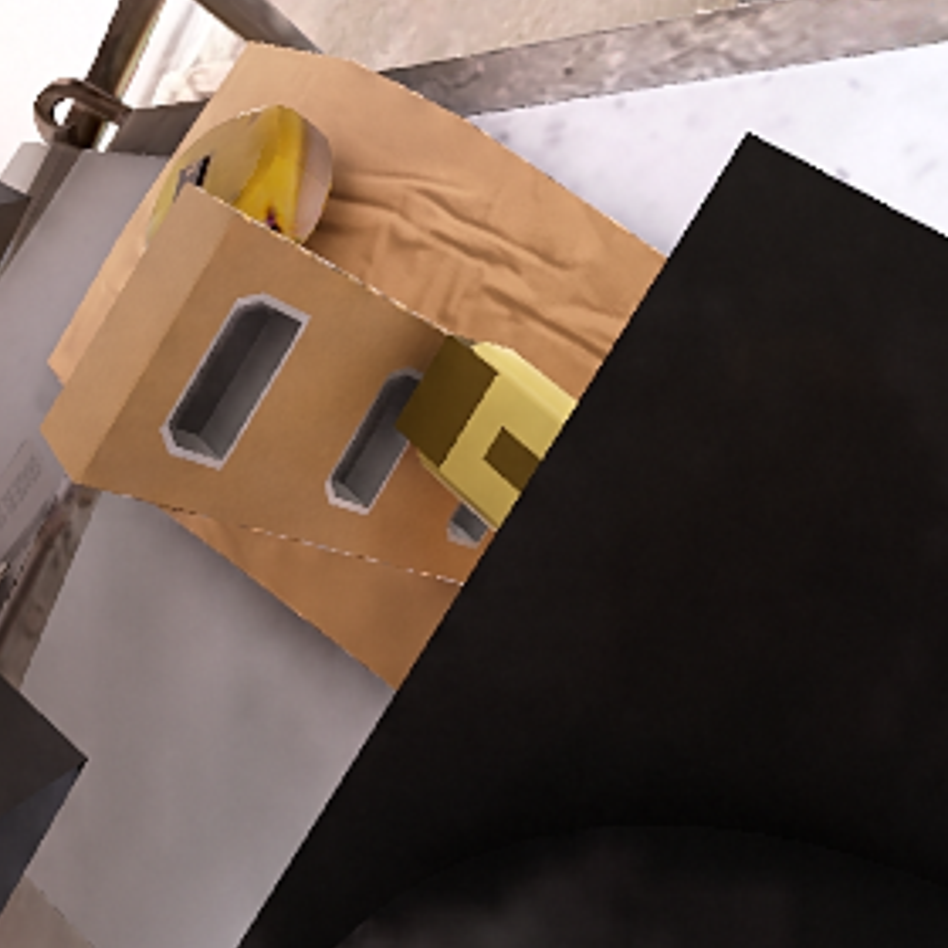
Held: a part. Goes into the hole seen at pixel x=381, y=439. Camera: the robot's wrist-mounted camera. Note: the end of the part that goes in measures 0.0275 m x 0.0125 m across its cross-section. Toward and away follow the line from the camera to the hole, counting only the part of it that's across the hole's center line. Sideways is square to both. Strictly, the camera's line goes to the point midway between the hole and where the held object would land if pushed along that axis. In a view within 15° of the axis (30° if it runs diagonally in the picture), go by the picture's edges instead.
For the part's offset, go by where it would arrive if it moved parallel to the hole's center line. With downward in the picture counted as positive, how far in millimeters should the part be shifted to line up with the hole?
+16 mm
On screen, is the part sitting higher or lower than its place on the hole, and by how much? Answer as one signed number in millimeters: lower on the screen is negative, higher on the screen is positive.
+16 mm
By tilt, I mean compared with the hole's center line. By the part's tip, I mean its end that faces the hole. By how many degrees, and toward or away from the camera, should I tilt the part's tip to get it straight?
9.0 degrees, away from the camera.
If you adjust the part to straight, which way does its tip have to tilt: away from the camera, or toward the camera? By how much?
Away from the camera, 9.0 degrees
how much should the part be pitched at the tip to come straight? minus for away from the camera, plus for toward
-9.0°
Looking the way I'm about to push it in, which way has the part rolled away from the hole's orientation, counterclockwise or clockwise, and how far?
Counterclockwise, 7.2°.
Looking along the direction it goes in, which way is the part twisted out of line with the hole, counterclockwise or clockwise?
It's twisted 7.2° counterclockwise out of line.
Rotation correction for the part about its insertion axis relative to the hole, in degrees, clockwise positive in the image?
+7.2
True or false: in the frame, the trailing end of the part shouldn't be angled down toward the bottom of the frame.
True
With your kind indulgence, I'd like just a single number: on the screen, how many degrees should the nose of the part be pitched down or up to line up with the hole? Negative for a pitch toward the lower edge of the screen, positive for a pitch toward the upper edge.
-5.4°
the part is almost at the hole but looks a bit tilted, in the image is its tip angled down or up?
its tip is angled up.
